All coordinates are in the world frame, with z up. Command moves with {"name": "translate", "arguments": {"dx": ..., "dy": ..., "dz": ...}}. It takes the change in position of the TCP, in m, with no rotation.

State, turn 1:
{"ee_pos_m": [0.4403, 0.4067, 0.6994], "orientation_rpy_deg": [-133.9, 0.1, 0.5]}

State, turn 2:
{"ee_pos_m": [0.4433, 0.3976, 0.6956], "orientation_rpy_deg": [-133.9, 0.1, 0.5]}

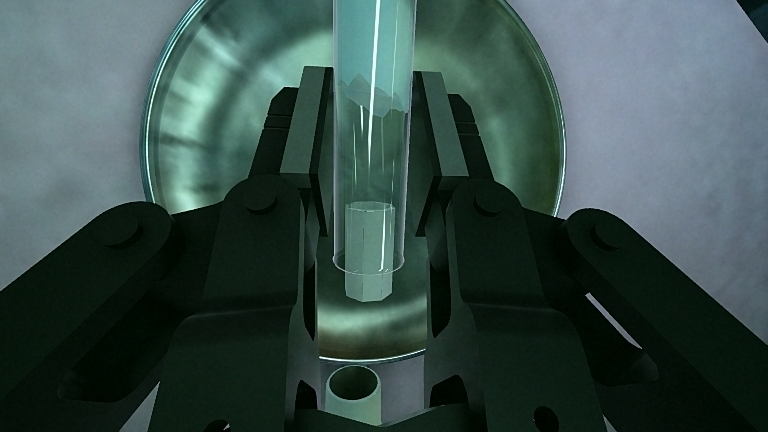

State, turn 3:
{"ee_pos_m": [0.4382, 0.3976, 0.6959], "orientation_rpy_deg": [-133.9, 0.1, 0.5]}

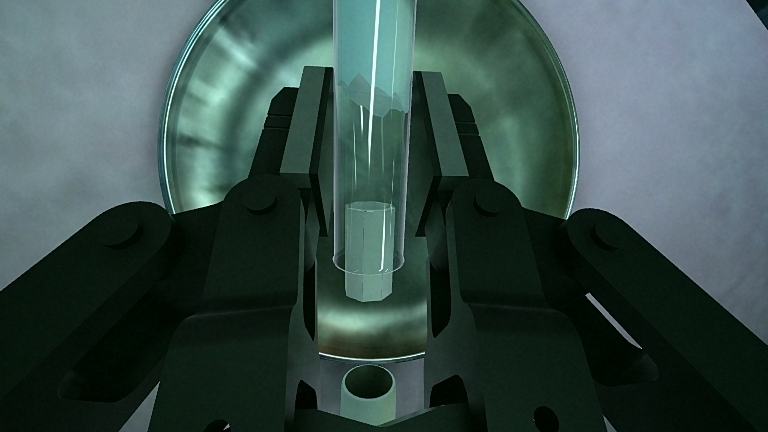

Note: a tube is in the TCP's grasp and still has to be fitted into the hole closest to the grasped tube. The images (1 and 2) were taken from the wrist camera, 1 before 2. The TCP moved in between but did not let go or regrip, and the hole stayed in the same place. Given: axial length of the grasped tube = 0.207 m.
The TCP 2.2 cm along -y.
{"name": "translate", "arguments": {"dx": 0.0000, "dy": -0.0220, "dz": 0.0000}}
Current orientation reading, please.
[-133.9, 0.1, 0.5]
